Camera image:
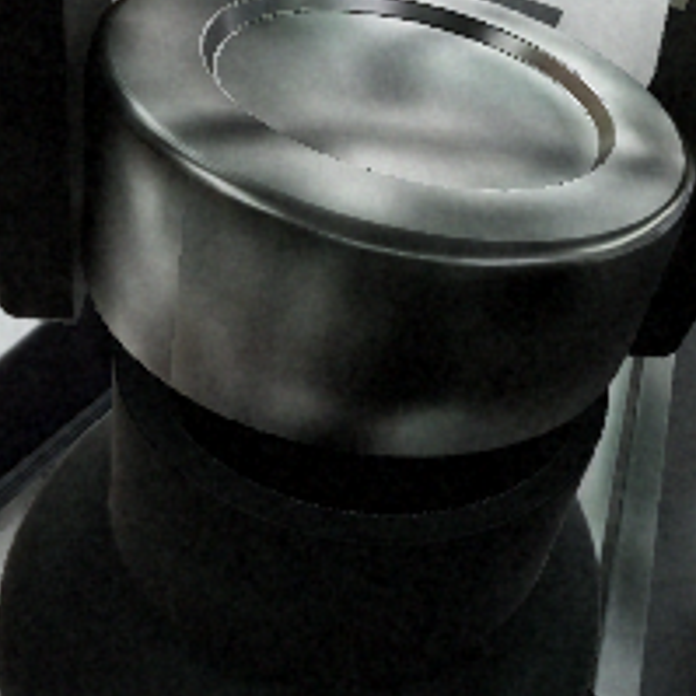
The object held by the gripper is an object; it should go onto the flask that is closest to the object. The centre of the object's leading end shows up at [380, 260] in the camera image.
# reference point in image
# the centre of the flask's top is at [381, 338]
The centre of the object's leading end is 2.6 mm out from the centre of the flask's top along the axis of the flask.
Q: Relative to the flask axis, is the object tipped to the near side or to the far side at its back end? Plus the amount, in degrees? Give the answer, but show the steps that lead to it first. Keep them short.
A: If it were straight, the object would be seen about 53° from end-on
It's seen about 54° from end-on
Its back end leans 54 - 53 = 1° to the far side, so its leading end points to the near side
Final answer: far side, 1 degree
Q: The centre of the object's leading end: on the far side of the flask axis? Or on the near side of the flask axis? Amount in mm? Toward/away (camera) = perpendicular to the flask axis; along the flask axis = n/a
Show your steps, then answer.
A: Leading end at [380, 260], flask at [381, 338]
Gap along the axis ≈ 2.6 mm
Pushed straight on, it lands at [376, 278]
Its miss has a component of 57.3 px to the far side
Scale that way ≈ 6.14 px/mm
Offset = 57.3 / 6.14 = 9.3 mm
Final answer: far side, 9.3 mm
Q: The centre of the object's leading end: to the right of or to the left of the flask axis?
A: left
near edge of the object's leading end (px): [333, 455]
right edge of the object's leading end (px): [629, 315]
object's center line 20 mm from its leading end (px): [417, 94]
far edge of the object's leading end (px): [409, 139]
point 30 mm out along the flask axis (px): [443, 74]
